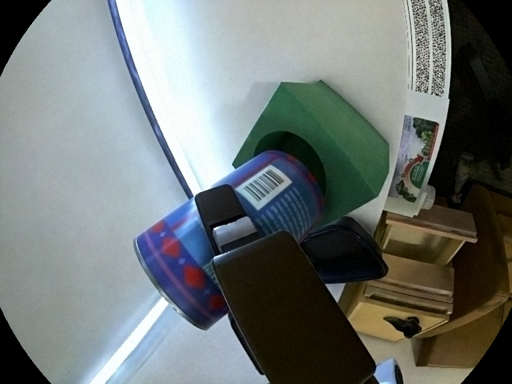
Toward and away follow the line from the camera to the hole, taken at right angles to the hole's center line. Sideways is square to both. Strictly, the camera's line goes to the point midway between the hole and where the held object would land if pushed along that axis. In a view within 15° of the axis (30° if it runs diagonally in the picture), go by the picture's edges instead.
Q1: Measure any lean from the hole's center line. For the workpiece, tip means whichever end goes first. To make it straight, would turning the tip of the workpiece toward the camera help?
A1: No
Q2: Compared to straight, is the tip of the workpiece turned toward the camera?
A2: Yes
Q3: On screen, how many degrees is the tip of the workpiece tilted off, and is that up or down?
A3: 6°, up
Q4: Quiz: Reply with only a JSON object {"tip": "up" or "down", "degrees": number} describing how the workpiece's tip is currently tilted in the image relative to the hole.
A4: {"tip": "up", "degrees": 6}
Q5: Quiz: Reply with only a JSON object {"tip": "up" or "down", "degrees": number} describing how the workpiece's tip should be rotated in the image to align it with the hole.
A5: {"tip": "down", "degrees": 6}
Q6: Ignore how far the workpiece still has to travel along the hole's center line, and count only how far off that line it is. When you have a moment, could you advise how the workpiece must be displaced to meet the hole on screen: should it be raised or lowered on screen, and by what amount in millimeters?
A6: Raised, 11.2 mm
